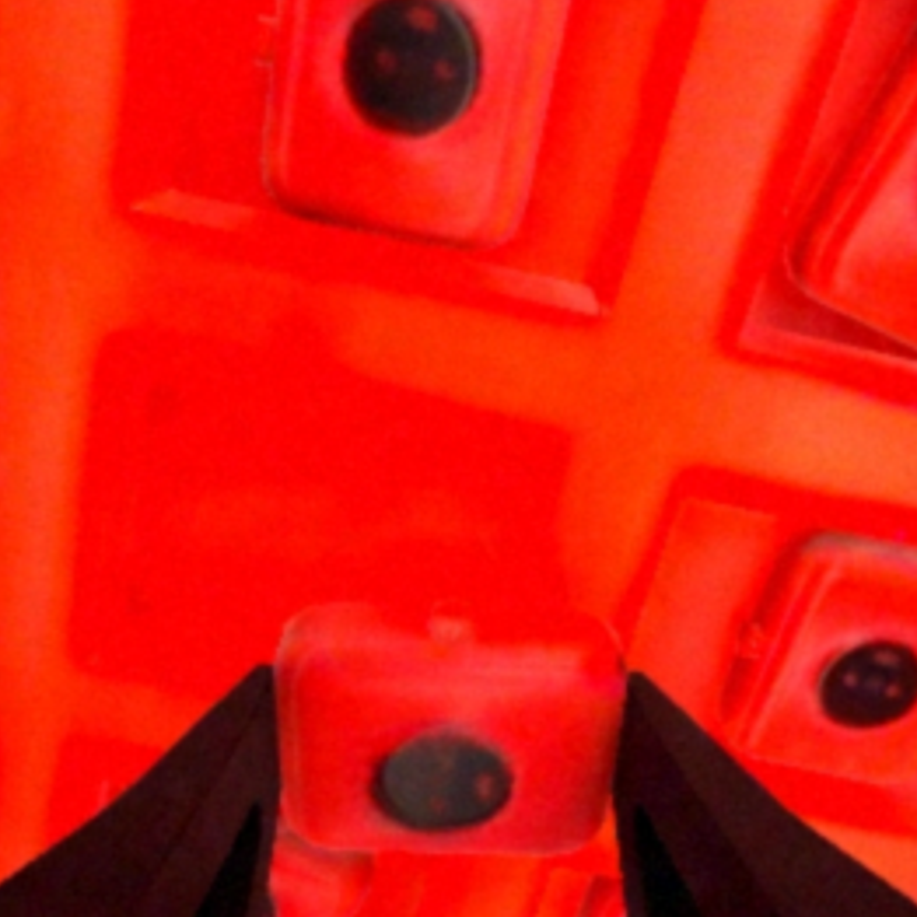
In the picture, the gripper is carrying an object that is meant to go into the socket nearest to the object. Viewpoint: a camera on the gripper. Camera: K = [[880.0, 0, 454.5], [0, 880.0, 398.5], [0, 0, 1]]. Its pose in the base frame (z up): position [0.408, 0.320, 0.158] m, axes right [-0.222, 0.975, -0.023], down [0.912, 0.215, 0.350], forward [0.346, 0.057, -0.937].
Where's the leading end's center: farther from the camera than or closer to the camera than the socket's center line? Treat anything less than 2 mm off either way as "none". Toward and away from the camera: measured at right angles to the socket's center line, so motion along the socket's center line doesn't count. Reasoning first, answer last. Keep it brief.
Leading end at (448, 709), socket at (314, 571)
Gap along the axis ≈ 18.2 mm
Pushed straight in, it lands at (452, 624)
Its miss has a component of 29.8 px farther from the camera
Scale that way ≈ 5.93 px/mm
Offset = 29.8 / 5.93 = 5.0 mm
Answer: farther
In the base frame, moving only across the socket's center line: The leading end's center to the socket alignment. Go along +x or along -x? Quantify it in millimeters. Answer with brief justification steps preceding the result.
Move right ≈ -20.9 mm, along [-0.05, 1.00, 0.00]
Move farther from the camera ≈ -5.0 mm, along [1.00, 0.05, 0.00]
x: -20.9 × -0.05 + -5.0 × 1.0 = -4.0 mm
Answer: -x, 4.0 mm
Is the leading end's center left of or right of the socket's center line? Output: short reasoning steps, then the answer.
Leading end at (448, 709), socket at (314, 571)
Gap along the axis ≈ 18.2 mm
Pushed straight in, it lands at (452, 624)
Its miss has a component of 145.0 px right
Scale that way ≈ 6.94 px/mm
Offset = 145.0 / 6.94 = 20.9 mm
Answer: right
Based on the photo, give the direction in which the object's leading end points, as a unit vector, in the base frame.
[-0.07, -0.04, -1.00]
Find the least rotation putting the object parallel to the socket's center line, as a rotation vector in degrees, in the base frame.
[2, -4, 0]
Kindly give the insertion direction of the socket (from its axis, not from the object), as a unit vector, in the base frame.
[0.00, 0.00, -1.00]
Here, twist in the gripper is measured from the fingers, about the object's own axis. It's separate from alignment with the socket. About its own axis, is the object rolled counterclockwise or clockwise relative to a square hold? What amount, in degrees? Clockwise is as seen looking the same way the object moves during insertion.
clockwise, 1°
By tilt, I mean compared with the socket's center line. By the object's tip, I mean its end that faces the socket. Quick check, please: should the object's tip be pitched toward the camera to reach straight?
No
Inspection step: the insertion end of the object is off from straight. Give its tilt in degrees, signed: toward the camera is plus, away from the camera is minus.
4°
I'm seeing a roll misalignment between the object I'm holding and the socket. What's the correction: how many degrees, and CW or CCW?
11° CW
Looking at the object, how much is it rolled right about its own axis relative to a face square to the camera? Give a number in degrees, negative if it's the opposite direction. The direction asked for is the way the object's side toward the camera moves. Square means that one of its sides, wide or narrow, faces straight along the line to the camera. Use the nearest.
2
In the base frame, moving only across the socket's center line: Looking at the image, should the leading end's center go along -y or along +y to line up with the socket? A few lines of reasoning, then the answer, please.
Move right ≈ -20.9 mm, along [-0.05, 1.00, 0.00]
Move farther from the camera ≈ -5.0 mm, along [1.00, 0.05, 0.00]
y: -20.9 × 1.0 + -5.0 × 0.05 = -21.2 mm
Answer: -y
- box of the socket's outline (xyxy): [86, 369, 566, 743]
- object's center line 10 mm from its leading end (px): (447, 773)
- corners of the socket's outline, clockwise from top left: (114, 369), (566, 468), (484, 743), (86, 664)
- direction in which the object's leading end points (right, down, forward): [0.00, -0.42, 0.91]
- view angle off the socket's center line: 33°
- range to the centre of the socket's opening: 13.0 cm
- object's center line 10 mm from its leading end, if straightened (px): (445, 768)
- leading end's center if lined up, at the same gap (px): (288, 650)
